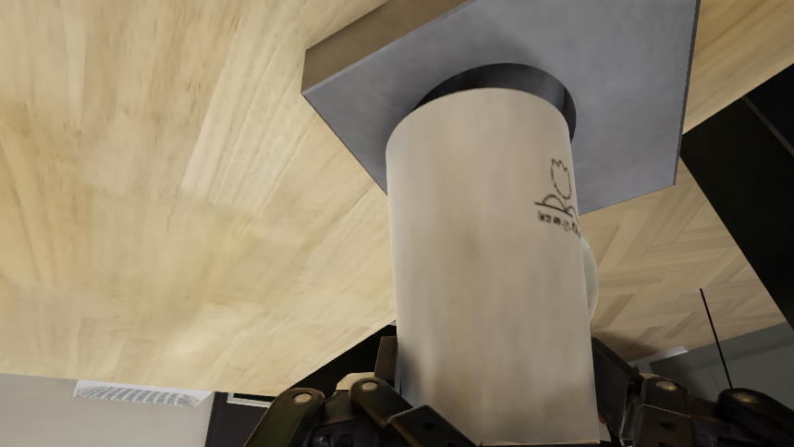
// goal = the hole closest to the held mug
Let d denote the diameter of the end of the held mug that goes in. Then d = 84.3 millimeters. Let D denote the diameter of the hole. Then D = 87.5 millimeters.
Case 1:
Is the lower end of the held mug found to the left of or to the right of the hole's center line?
left

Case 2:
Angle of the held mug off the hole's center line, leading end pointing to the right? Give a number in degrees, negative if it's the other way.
+7

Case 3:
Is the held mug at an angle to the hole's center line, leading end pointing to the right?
yes
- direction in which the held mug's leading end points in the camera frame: [-0.02, -0.94, 0.33]
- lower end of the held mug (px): x=474, y=153
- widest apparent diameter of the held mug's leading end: 184 px
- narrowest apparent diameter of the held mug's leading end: 109 px
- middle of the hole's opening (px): x=485, y=147
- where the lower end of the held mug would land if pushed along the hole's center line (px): x=470, y=138
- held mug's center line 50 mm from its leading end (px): x=482, y=251
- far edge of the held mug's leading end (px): x=486, y=195

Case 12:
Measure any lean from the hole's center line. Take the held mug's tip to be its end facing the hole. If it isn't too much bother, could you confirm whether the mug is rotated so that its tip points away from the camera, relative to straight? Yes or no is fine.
No

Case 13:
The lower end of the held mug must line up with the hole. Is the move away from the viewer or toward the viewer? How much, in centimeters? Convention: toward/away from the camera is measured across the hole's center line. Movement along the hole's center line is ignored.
away, 0.83 cm

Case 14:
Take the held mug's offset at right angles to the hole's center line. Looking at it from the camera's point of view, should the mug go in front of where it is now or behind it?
behind
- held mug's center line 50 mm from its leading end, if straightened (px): x=493, y=239
